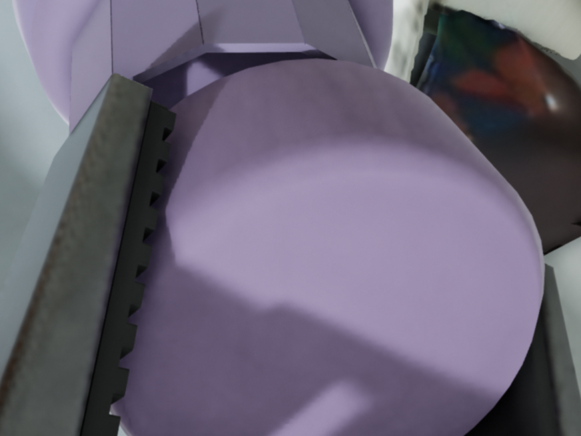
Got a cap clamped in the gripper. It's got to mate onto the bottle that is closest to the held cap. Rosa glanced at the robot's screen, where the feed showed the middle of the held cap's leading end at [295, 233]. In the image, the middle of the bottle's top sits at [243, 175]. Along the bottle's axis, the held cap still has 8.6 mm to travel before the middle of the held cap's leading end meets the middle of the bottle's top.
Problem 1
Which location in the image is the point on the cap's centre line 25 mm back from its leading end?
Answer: [339, 349]
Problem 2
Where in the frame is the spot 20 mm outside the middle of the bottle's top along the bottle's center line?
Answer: [262, 285]
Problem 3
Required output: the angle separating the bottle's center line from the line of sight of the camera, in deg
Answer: 47.2 degrees
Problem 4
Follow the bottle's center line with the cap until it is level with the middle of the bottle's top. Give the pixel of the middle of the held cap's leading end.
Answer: [285, 191]
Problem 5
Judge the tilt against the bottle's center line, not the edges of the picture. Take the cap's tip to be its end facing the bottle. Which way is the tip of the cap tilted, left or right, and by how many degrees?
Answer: Left, 4.2 degrees
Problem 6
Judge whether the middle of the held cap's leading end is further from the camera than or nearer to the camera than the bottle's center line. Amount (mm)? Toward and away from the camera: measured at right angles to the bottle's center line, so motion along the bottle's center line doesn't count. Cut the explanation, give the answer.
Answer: further, 5 mm
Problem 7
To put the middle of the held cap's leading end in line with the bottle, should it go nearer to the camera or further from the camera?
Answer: nearer
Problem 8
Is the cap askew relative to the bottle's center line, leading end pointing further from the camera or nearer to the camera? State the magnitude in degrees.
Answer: further, 16.5 degrees
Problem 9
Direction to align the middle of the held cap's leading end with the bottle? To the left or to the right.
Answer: left
